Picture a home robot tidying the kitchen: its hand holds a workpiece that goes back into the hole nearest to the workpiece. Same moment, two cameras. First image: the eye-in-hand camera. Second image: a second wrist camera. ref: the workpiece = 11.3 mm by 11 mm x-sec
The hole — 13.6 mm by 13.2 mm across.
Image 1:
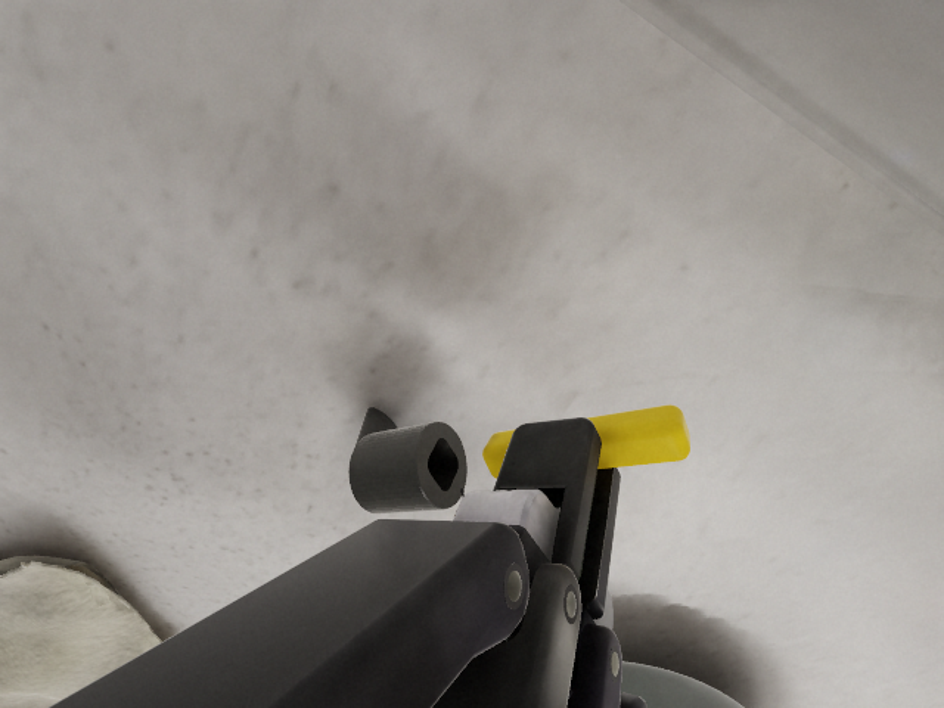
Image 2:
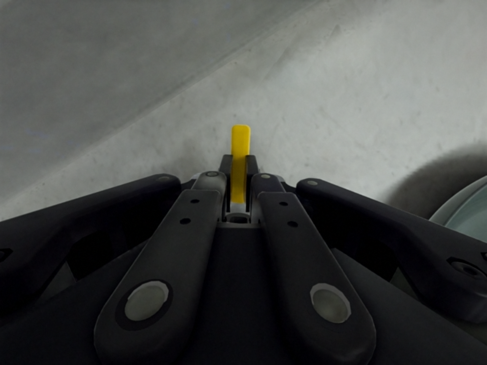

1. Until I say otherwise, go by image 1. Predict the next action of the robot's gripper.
Twist the workpiece 8.0 degrees anticlockwise, as seen from its rear end. Then guide it straight in.
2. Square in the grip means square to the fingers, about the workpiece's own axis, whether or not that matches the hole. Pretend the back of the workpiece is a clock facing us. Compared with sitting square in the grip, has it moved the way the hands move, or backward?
It has moved the way the hands move, 12.8°.
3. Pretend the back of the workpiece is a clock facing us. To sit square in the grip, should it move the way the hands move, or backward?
It should move backward, 12.8°.
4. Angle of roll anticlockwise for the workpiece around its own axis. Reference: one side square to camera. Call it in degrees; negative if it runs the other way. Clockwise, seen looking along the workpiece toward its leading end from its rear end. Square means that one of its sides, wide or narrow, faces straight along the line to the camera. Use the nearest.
34.1
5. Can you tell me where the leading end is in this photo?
[490, 456]
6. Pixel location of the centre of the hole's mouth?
[443, 464]
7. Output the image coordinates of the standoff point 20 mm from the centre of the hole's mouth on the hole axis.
[500, 457]
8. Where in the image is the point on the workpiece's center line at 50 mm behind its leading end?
[674, 432]
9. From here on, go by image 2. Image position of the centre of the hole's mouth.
[238, 221]
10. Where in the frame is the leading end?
[238, 201]
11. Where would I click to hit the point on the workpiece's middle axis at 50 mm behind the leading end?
[241, 129]
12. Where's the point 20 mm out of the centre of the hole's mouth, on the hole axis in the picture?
[239, 197]
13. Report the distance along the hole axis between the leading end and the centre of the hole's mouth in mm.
16.8 mm
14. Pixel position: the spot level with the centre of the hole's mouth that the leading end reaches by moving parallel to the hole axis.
[237, 221]
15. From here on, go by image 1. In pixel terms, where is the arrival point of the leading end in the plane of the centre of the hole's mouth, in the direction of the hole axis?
[443, 462]
